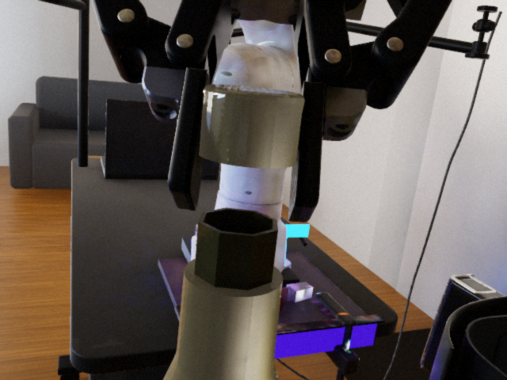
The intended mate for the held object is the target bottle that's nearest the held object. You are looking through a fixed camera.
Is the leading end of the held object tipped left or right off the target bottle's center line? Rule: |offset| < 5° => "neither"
neither
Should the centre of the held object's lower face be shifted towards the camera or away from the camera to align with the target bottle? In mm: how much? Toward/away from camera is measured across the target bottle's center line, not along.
Towards, 5 mm
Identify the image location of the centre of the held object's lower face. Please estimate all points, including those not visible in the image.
[248, 156]
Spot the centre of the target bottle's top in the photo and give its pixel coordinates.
[238, 220]
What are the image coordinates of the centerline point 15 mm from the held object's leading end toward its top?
[253, 106]
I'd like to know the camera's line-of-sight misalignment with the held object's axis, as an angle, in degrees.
79°
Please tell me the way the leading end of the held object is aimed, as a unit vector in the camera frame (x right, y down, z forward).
[-0.10, 0.96, 0.26]
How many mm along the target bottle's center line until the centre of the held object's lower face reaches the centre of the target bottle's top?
19 mm
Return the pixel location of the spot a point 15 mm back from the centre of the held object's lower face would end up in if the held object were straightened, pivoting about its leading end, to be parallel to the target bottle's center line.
[253, 106]
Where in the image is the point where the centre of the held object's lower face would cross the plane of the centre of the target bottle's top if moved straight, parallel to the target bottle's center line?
[242, 215]
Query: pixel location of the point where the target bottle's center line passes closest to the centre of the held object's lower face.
[245, 159]
